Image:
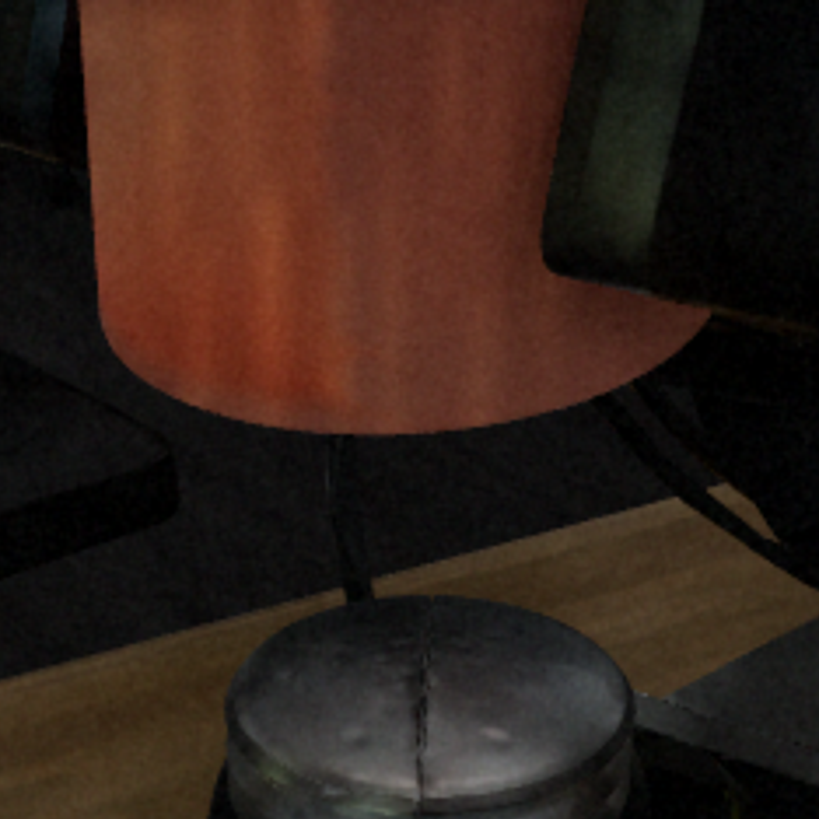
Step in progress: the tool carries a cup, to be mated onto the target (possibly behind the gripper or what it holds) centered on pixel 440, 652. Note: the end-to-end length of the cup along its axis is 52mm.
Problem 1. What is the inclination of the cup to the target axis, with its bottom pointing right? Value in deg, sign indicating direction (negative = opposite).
+4
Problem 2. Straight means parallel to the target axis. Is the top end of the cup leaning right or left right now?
Left
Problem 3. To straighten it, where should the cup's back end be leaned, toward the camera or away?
It should be leaned away from the camera.
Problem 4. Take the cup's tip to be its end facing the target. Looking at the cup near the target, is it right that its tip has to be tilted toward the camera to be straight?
Yes
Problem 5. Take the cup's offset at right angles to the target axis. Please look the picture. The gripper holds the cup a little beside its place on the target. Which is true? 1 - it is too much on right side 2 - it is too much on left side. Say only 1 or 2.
2
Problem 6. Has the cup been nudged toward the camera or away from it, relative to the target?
Toward it
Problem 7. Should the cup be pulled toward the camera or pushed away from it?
pushed
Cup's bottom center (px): [411, 290]
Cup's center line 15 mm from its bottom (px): [396, 43]
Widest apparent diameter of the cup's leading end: 619 px
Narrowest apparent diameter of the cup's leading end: 274 px
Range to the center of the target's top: 15.9 cm
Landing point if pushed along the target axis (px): [408, 672]
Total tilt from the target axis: 6 degrees
